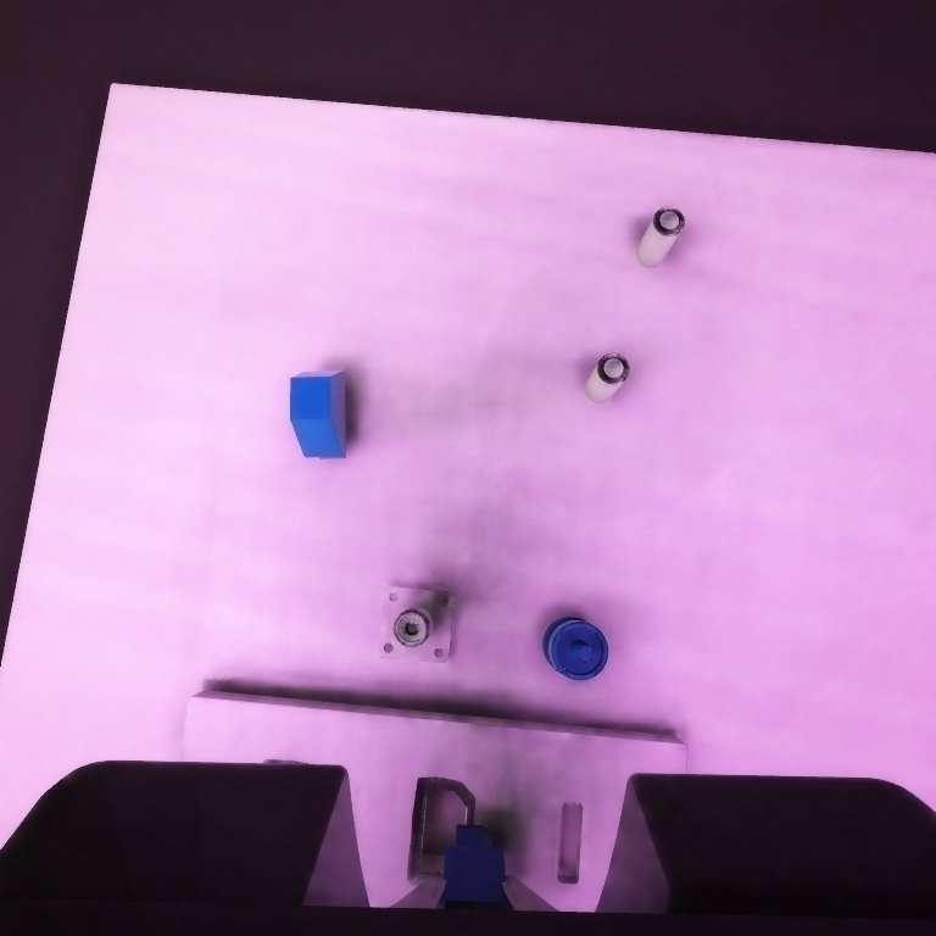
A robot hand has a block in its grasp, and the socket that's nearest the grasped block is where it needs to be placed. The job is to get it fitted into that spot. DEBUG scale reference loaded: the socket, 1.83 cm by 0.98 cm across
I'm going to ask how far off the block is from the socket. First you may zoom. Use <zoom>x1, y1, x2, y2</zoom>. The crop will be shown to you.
<zoom>340, 706, 570, 936</zoom>
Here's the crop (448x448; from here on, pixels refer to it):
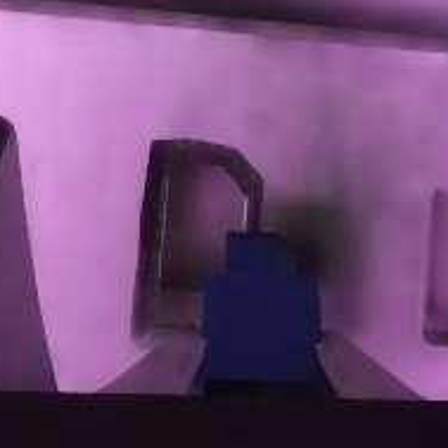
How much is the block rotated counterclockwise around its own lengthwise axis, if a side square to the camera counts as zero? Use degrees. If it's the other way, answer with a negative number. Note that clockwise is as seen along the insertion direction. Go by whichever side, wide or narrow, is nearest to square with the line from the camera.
-1.2
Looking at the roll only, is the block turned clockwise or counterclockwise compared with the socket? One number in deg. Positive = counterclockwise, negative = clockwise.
+3.8
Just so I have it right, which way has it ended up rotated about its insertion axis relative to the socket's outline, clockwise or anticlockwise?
Anticlockwise
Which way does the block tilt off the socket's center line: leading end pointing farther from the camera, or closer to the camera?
closer
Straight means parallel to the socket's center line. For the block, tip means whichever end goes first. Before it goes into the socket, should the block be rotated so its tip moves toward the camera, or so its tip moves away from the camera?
It should be rotated so its tip moves away from the camera.
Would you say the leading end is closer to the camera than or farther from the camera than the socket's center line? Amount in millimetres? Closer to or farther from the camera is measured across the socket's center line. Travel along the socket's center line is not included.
farther, 4.2 mm
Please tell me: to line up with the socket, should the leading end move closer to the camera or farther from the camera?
closer
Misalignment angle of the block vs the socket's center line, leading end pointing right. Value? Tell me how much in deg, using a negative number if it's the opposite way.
+0.1
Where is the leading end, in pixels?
(259, 300)
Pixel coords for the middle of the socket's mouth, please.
(201, 247)
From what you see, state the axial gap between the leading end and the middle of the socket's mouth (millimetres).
3.9 mm
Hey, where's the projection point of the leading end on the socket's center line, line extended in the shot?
(200, 259)
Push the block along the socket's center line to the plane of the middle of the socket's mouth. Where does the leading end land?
(259, 287)
